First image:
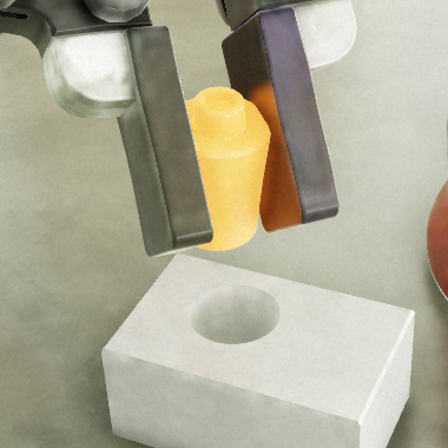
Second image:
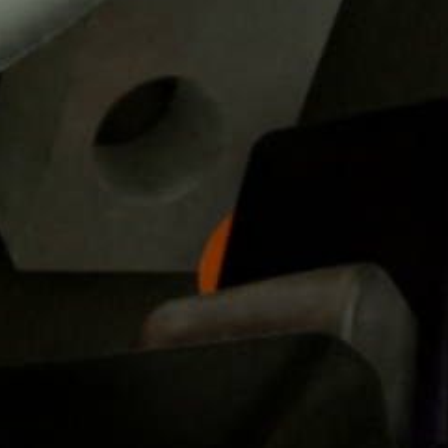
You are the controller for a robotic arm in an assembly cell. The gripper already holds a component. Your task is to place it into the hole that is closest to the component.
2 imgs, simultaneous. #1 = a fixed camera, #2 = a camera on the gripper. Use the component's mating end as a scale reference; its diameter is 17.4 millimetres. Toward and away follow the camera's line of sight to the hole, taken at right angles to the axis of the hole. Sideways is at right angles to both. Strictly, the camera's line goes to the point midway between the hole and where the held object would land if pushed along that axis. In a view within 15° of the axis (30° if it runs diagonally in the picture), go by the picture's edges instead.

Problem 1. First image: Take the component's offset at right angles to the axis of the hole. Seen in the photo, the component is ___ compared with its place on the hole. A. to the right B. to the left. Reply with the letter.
B
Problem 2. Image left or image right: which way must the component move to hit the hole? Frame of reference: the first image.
Image right
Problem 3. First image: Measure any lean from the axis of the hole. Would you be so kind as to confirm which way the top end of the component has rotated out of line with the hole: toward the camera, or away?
Toward
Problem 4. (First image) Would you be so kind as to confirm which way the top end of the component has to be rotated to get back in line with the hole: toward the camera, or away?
Away
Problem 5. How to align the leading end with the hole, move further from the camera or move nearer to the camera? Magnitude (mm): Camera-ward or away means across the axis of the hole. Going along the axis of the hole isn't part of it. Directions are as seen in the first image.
Further, 2 mm
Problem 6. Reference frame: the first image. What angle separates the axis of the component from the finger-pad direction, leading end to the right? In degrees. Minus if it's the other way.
+2
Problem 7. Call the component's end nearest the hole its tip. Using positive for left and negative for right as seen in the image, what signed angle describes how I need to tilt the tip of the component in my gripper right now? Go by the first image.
-4°
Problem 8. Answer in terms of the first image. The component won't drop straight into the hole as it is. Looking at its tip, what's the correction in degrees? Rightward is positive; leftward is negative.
+4°
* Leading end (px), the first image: (216, 222)
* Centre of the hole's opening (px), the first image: (234, 313)
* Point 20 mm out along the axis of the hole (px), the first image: (230, 233)
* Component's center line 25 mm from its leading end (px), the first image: (219, 115)
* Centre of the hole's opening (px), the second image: (162, 142)
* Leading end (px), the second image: (260, 258)
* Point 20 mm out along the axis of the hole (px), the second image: (230, 226)
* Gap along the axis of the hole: 24 mm
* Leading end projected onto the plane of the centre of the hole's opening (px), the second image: (175, 156)
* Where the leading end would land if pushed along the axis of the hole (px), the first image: (221, 319)
